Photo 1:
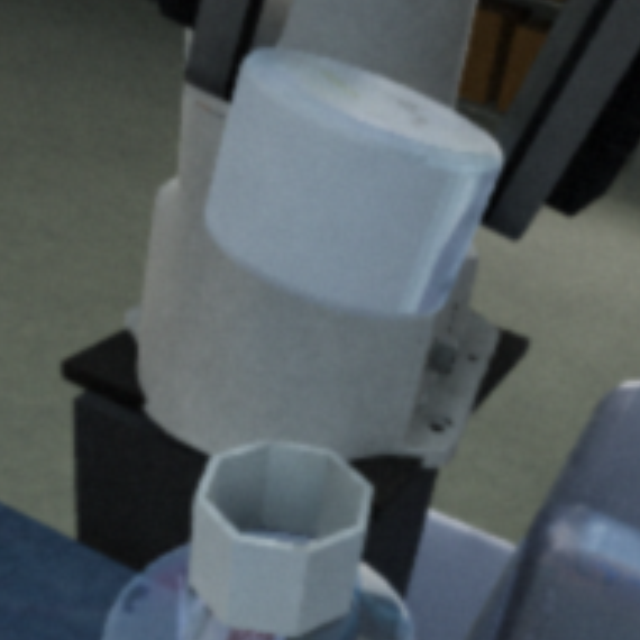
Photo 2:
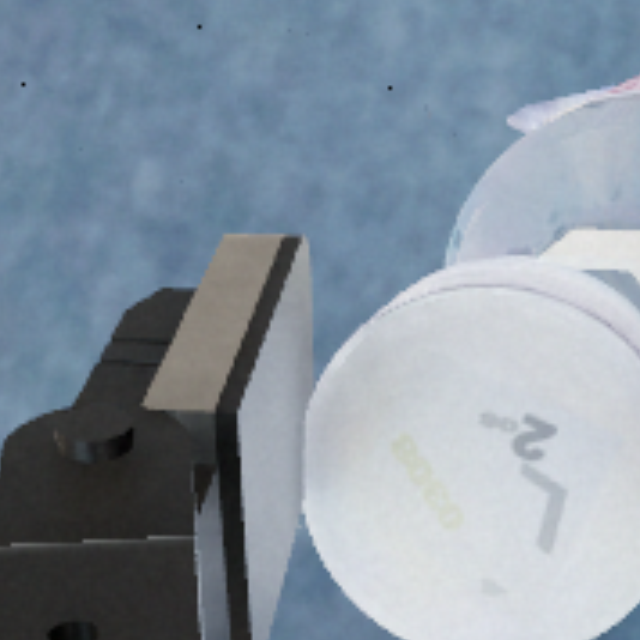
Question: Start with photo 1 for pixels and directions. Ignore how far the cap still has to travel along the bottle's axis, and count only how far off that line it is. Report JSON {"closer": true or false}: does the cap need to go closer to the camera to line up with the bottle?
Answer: {"closer": true}
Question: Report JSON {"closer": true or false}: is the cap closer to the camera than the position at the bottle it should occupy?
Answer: {"closer": false}
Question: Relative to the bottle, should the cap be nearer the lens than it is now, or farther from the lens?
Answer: Nearer
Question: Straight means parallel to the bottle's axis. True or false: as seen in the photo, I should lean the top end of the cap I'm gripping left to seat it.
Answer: True
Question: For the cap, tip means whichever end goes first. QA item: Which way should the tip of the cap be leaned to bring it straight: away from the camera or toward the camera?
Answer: The tip should be leaned 3° away from the camera.
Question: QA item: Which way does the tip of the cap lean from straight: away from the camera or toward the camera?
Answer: The tip leans 3° toward the camera.
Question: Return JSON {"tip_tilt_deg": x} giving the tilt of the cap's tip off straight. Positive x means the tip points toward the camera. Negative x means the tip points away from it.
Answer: {"tip_tilt_deg": 3}
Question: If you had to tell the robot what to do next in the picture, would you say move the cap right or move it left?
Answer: I'd say move it left.
